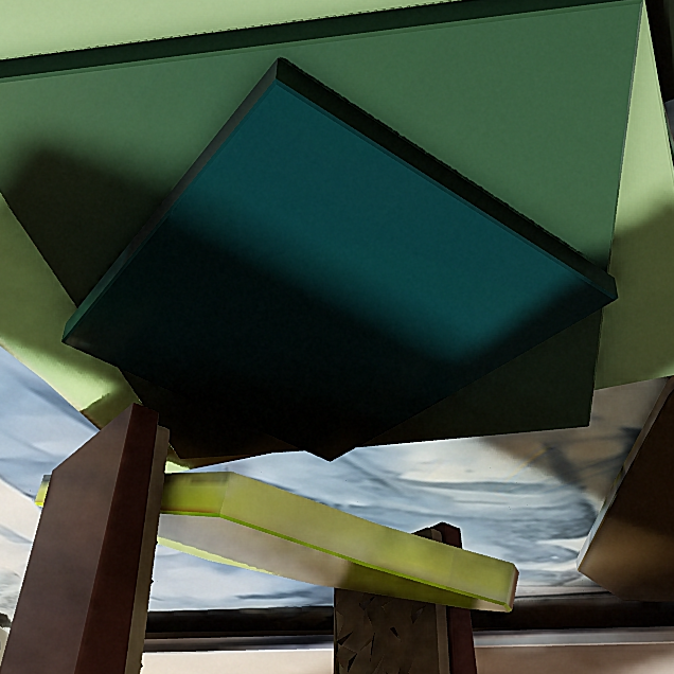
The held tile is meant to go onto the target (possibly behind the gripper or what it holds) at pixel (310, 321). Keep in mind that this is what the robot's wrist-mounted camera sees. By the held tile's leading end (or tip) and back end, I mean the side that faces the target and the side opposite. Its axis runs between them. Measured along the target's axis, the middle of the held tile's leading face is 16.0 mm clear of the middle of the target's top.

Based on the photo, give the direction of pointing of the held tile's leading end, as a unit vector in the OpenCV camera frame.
[0.26, -0.93, 0.28]

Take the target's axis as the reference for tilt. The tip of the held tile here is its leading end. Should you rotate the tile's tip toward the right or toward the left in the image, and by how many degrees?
Toward the left, 10.9°

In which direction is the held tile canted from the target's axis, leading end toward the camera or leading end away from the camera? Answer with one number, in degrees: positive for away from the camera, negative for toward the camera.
-17.8

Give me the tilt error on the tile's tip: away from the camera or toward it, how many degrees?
Toward the camera, 17.8°

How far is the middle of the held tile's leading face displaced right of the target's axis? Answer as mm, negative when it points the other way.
-4.1

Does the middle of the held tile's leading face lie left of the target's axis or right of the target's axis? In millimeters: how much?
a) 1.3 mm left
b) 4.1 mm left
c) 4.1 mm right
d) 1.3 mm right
b

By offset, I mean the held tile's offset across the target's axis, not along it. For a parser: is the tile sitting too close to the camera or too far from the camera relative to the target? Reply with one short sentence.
It is too far from the camera.

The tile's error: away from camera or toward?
Away from the camera.

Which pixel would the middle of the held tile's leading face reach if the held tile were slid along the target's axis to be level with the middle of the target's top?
(273, 422)

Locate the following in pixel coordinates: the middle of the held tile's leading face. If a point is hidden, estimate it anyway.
(266, 520)
